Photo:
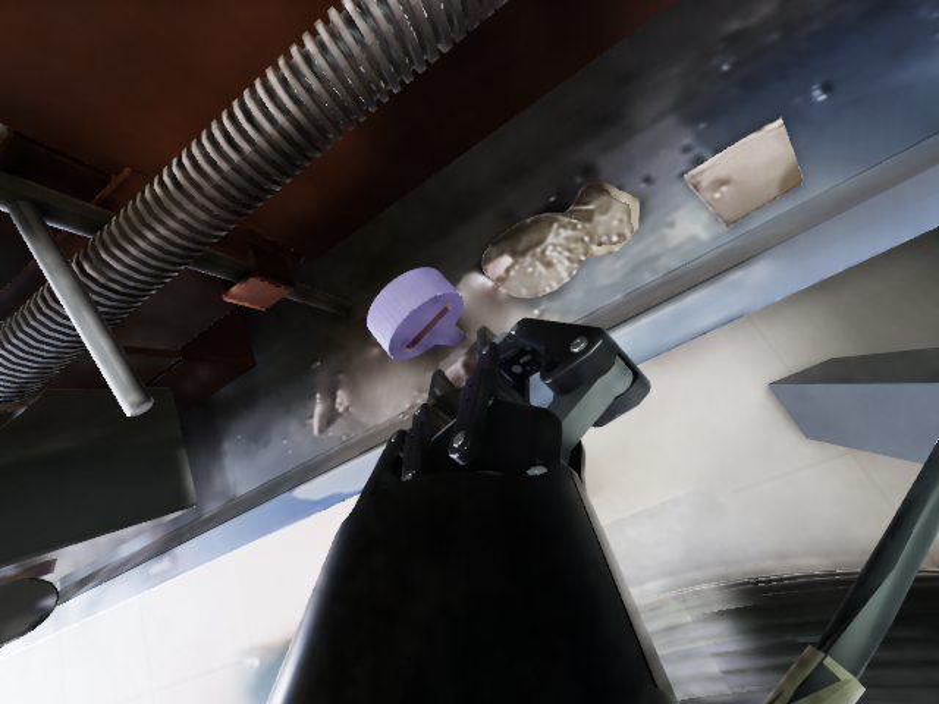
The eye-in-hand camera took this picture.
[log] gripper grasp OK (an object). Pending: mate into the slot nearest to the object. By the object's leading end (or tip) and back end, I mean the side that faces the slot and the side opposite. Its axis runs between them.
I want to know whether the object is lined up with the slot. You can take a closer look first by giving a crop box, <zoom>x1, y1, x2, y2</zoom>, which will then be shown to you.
<zoom>350, 260, 500, 410</zoom>
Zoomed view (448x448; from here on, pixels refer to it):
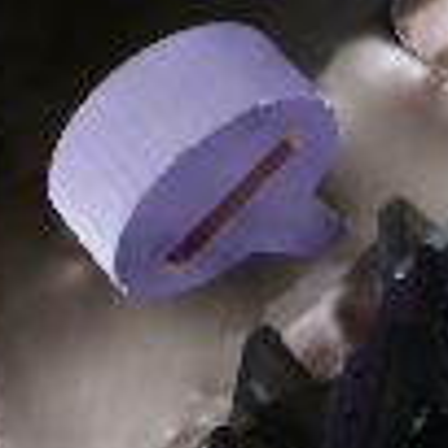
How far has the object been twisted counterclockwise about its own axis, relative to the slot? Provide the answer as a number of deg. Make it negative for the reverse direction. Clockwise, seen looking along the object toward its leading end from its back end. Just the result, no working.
9
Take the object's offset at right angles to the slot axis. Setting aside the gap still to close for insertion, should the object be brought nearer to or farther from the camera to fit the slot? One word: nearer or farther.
nearer
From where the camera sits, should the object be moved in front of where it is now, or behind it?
in front
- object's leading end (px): (340, 282)
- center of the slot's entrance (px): (232, 202)
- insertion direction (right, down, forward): [-0.64, -0.71, 0.29]
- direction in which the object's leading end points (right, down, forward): [-0.61, -0.74, 0.27]
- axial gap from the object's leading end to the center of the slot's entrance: 29 mm
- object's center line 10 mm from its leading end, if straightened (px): (369, 314)
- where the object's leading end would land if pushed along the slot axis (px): (263, 195)
